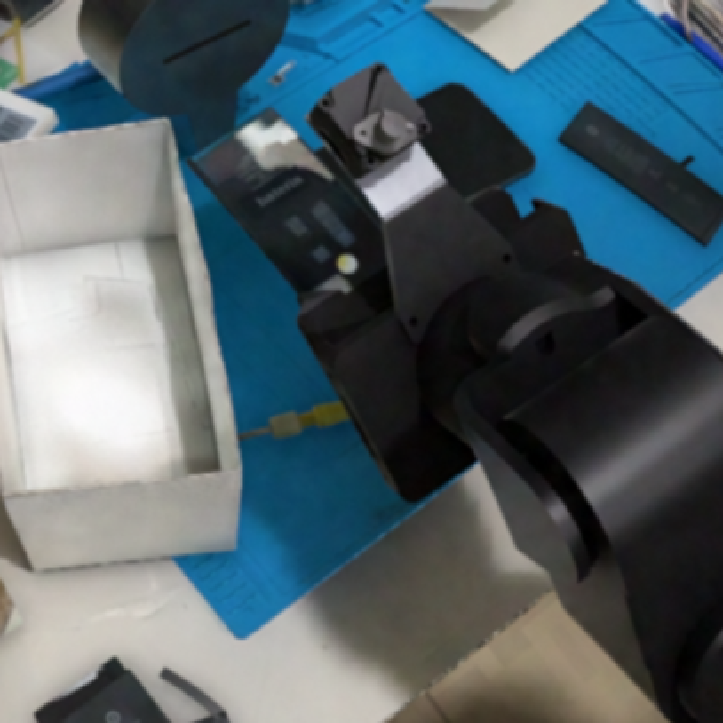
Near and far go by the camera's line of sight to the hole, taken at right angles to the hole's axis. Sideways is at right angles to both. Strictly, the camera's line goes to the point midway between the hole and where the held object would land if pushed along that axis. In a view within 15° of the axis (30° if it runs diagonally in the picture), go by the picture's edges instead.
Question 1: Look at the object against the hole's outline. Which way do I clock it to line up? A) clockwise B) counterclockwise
A
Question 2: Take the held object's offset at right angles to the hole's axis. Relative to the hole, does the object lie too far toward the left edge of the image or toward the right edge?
It lies too far toward the left edge.
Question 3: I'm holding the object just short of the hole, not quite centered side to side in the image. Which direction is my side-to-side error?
Leftward.
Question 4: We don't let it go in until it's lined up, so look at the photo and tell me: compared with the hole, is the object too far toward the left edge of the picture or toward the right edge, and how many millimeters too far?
Toward the left edge, 23 mm
